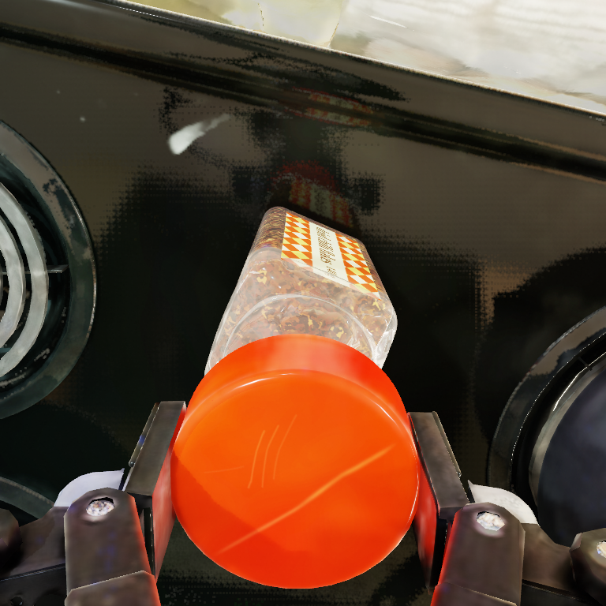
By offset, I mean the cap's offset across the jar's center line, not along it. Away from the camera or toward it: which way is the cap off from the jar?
toward
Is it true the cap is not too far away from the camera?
Yes
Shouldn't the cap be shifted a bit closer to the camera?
No
